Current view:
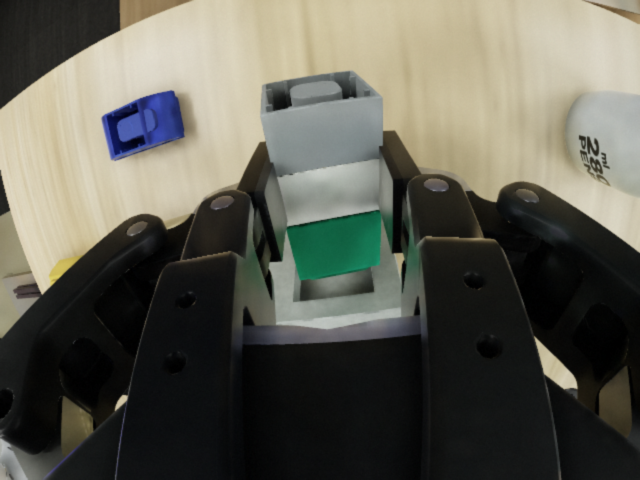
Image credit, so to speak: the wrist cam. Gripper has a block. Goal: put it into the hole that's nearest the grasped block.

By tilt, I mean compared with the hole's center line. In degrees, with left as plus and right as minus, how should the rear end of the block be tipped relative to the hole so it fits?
+5°

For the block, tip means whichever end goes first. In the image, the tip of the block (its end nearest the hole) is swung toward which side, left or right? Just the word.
left

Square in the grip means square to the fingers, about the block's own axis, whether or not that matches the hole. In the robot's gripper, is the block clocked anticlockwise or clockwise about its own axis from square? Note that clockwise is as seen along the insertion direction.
anticlockwise

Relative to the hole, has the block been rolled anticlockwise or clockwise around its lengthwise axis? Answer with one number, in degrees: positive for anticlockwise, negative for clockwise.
+9

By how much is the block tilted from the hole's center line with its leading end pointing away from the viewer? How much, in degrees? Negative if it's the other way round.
+1

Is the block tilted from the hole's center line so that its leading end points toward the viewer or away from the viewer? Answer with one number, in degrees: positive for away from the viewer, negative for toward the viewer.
+1
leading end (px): [334, 252]
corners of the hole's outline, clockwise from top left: [296, 244], [366, 234], [375, 291], [292, 302]
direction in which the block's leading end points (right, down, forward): [0.11, 0.71, 0.70]
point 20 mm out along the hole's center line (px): [323, 235]
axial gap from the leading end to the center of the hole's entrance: 10.9 mm
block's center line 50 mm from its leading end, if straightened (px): [307, 148]
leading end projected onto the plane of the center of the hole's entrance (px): [337, 268]
